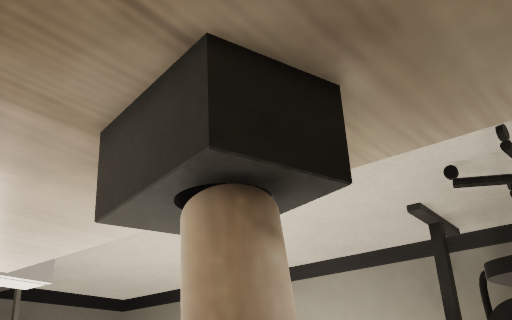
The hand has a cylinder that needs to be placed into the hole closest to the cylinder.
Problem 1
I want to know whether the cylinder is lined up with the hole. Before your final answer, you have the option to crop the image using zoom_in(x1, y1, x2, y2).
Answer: zoom_in(40, 30, 330, 320)
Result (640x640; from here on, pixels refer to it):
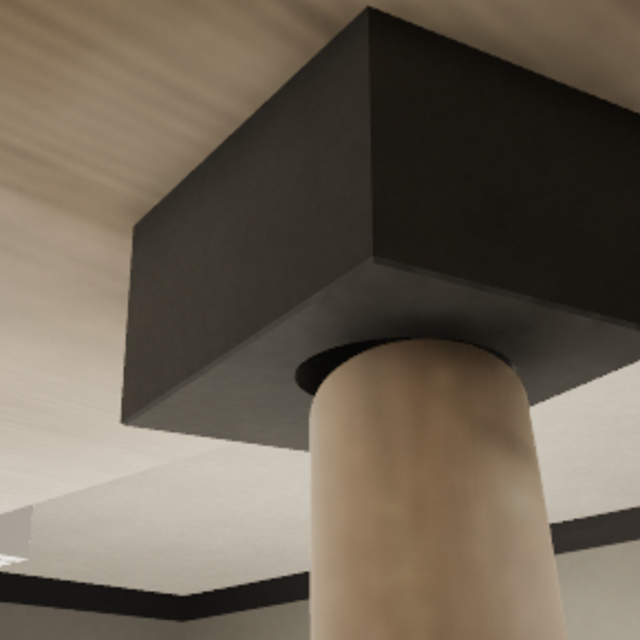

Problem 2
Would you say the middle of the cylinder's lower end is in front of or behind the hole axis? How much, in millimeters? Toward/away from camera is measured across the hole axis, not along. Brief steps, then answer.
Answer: Leading end at (419, 410), hole at (405, 376)
Gap along the axis ≈ 7.9 mm
Pushed straight in, it lands at (417, 355)
Its miss has a component of 19.9 px toward the viewer
Scale that way ≈ 2.37 px/mm
Offset = 19.9 / 2.37 = 8.4 mm
So: In front, 8.4 mm

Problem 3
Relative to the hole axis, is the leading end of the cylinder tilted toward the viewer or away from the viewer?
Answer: Away
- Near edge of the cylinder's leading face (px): (415, 334)
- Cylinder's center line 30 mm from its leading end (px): (438, 603)
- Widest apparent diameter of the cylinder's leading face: 217 px
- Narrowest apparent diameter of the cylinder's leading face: 140 px
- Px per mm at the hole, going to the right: 6.9
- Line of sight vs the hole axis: 71°
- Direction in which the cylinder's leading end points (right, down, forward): [-0.11, -0.69, 0.72]
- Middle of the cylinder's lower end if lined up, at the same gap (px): (407, 428)
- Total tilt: 23°
